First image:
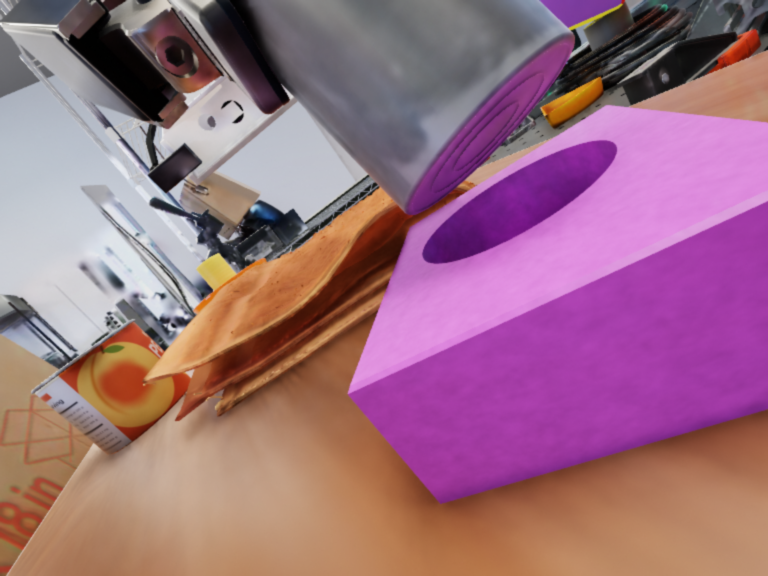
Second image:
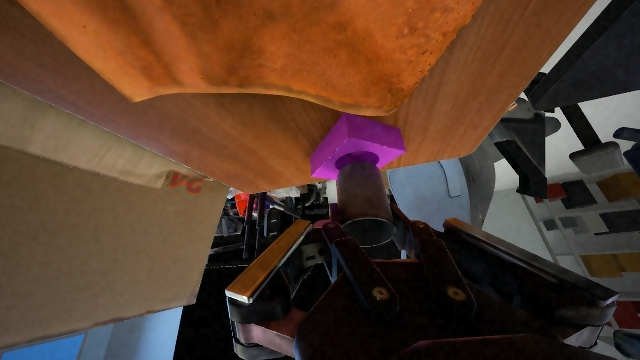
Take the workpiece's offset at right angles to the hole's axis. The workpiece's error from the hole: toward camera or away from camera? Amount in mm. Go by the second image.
Away from camera, 4 mm.

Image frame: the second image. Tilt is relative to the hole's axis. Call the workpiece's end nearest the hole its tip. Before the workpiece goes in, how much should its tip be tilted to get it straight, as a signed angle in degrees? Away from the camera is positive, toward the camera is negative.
-22°

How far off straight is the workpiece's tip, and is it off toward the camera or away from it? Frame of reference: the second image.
22°, away from the camera

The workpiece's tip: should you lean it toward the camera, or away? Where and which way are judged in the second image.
toward
